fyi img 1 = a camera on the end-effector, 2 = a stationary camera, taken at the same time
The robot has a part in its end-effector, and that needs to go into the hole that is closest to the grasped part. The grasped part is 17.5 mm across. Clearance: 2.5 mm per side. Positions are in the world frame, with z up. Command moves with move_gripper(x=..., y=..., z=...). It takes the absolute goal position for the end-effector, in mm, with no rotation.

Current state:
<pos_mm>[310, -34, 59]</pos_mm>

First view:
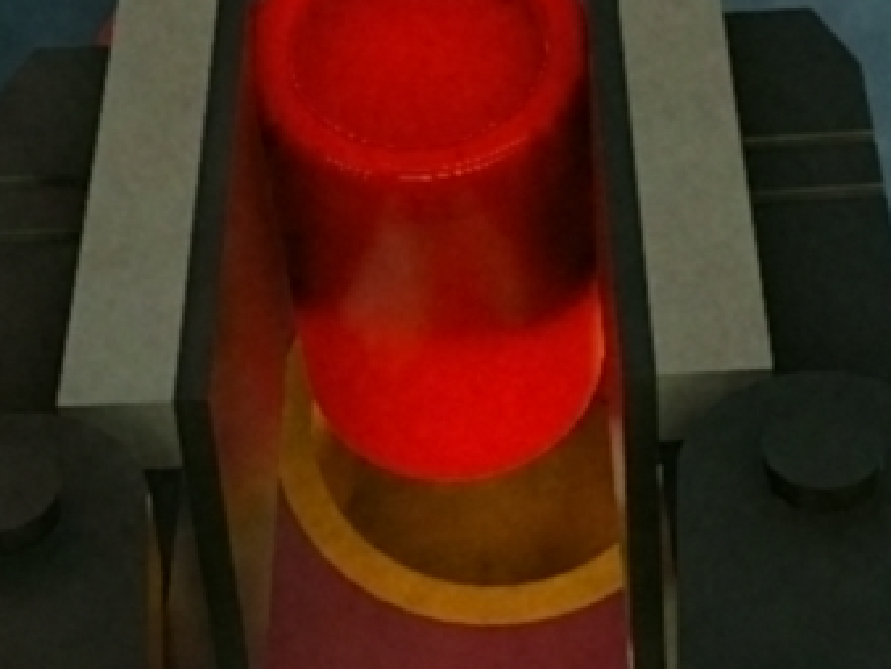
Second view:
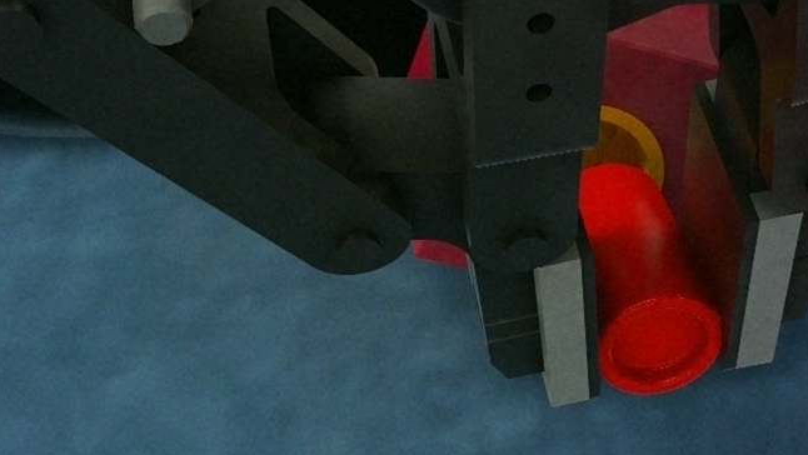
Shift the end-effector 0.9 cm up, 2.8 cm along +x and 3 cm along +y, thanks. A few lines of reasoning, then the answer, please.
Now at [310, -34, 59]
Move by [28, 30, 9]
x: 310 + 28 = 338
y: -34 + 30 = -4
z: 59 + 9 = 68
Answer: move_gripper(x=338, y=-4, z=68)
